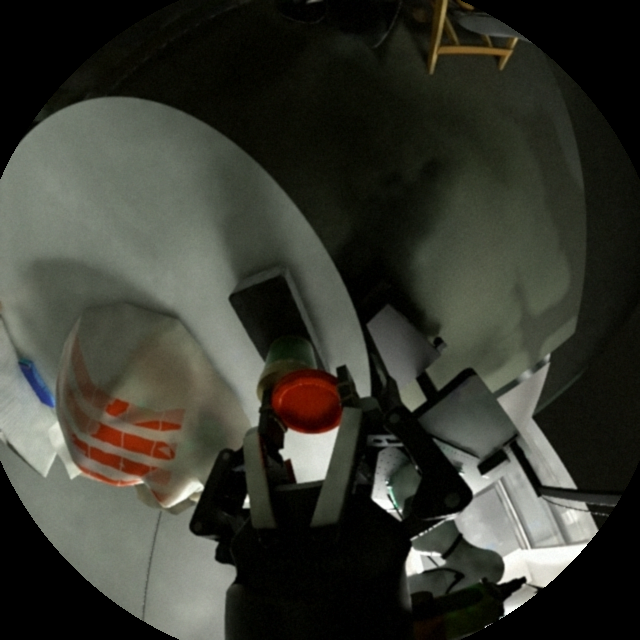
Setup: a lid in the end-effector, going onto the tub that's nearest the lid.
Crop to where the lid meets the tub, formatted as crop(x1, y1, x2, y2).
crop(230, 280, 410, 460)
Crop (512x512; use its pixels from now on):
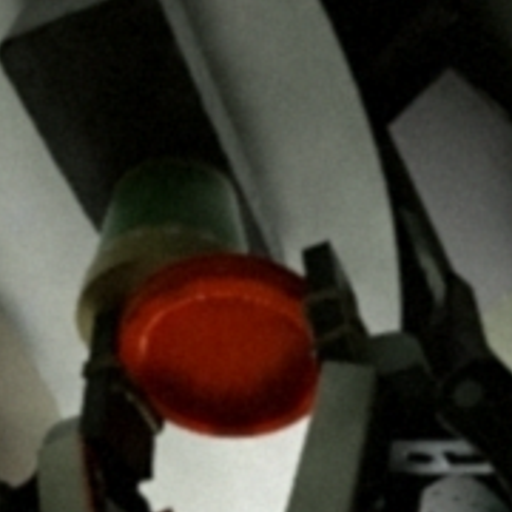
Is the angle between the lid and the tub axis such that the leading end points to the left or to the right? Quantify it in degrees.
Right, 6.3 deg
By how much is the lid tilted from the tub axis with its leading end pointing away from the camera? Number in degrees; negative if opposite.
8.7
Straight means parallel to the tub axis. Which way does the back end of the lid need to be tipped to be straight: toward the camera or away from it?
The back end needs to be tipped away from the camera.
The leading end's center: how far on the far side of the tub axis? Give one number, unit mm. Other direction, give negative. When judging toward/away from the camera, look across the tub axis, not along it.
-3.6
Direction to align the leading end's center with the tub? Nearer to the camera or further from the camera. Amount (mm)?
Further, 3.6 mm
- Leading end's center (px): (229, 346)
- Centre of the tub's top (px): (169, 326)
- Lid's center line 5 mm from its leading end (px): (228, 359)
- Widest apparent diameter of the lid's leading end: 224 px
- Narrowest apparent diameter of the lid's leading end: 170 px
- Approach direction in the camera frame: [-0.08, -0.48, 0.87]
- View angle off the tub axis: 46.7 deg
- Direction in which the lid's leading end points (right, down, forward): [0.03, -0.34, 0.94]
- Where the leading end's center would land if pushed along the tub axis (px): (227, 315)
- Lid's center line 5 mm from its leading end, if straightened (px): (230, 362)
